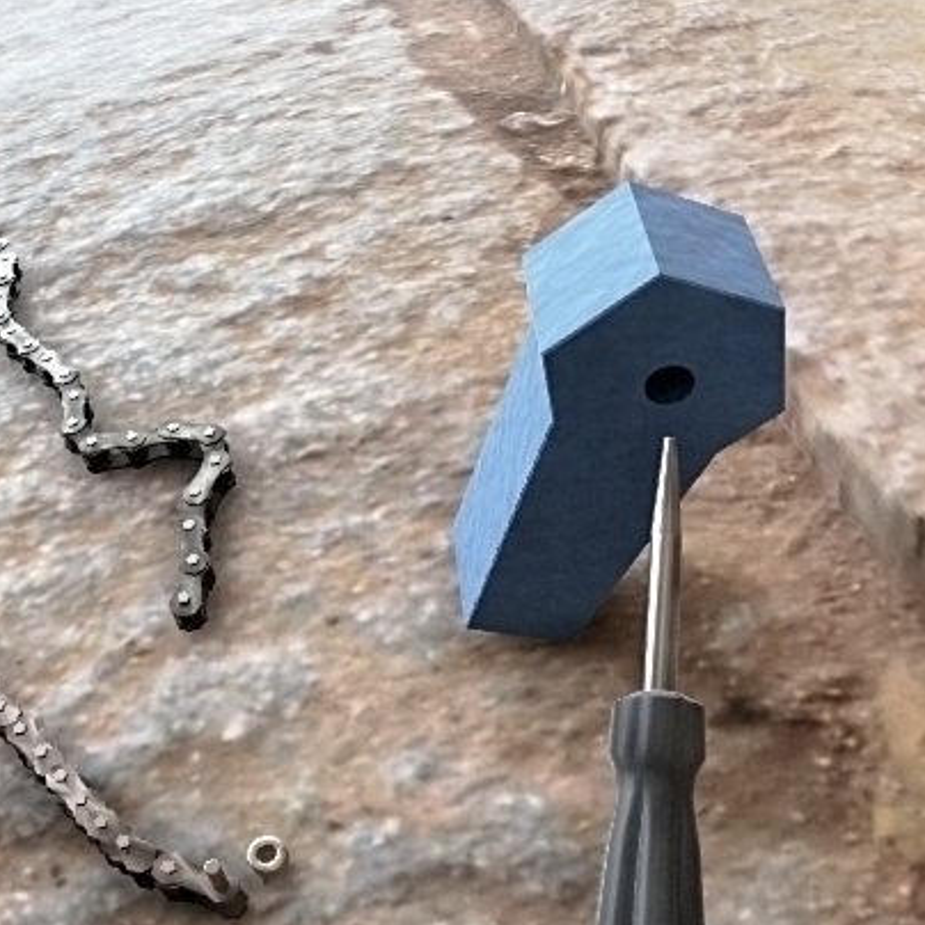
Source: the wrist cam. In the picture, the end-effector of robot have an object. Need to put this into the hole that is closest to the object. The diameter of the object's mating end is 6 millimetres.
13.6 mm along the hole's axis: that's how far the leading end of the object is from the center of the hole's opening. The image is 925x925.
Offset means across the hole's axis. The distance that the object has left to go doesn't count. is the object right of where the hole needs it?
no
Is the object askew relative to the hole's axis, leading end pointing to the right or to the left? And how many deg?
right, 17 degrees
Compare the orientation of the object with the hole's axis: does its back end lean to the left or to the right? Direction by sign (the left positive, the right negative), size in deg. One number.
17
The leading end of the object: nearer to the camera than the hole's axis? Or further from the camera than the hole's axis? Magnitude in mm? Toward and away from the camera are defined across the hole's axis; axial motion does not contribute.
further, 0.8 mm
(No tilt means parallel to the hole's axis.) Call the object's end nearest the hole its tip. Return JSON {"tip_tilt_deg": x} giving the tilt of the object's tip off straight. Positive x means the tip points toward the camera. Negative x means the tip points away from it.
{"tip_tilt_deg": 15}
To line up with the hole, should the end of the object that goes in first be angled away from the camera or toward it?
away
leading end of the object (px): (670, 439)
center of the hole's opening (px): (669, 385)
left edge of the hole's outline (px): (644, 393)
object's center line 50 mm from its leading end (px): (659, 692)
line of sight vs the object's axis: 63 degrees
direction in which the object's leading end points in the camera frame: [0.03, -0.87, 0.49]
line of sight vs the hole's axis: 44 degrees
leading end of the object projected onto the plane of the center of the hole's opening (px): (656, 392)
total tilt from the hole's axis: 23 degrees
